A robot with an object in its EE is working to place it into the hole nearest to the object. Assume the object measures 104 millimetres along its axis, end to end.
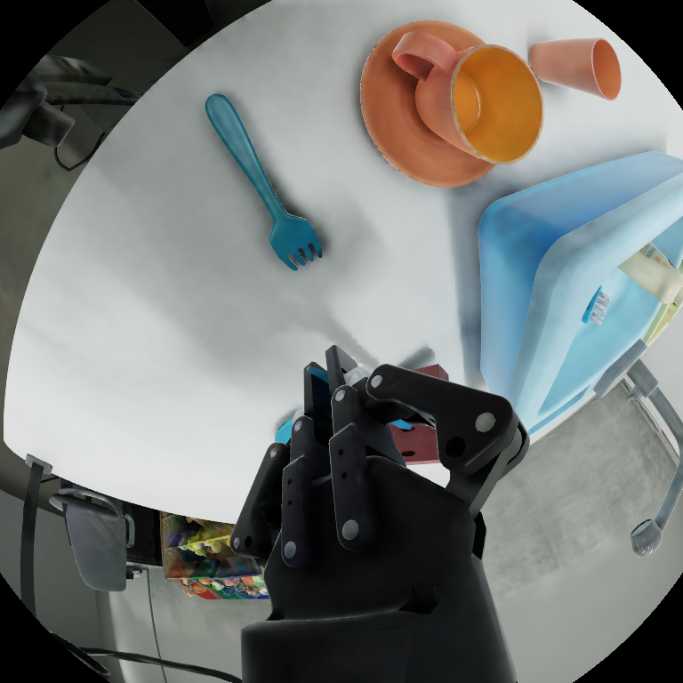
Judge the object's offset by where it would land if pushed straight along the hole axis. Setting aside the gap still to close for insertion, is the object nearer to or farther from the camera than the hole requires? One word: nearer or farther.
nearer

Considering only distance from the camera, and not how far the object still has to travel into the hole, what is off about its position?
It is too close to the camera

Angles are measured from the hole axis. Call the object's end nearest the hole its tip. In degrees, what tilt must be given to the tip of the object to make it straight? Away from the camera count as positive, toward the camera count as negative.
+3°

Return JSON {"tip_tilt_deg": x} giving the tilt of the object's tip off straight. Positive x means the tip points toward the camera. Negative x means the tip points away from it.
{"tip_tilt_deg": 3}

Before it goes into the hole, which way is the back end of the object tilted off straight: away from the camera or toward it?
The back end is tilted 3° away from the camera.

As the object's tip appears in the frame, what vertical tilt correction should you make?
Tip tilted up

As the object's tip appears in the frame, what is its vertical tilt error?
Tip tilted down
